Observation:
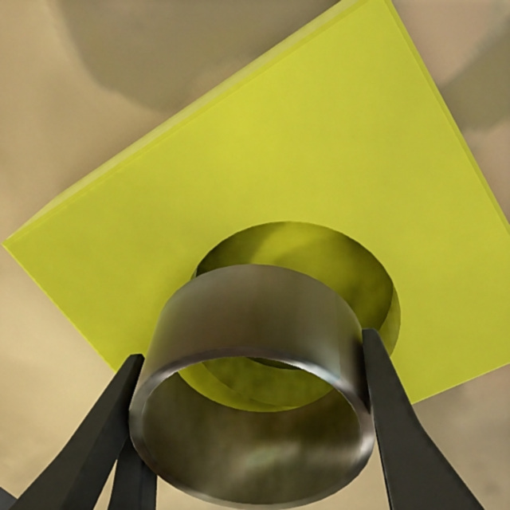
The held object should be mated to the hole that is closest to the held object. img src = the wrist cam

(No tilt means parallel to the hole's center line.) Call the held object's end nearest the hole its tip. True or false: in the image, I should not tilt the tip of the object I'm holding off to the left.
True
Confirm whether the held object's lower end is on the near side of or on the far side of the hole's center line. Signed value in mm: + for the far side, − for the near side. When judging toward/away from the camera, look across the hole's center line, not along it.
6
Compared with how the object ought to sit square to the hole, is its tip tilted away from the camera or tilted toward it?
Toward it
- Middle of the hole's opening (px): (290, 321)
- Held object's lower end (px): (258, 348)
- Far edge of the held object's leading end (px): (250, 418)
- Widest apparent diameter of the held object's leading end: 209 px
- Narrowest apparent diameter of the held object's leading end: 155 px
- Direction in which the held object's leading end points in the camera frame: [0.07, -0.56, 0.83]
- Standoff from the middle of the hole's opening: 6 mm
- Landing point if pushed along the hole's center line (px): (260, 337)
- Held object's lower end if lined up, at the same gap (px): (289, 332)
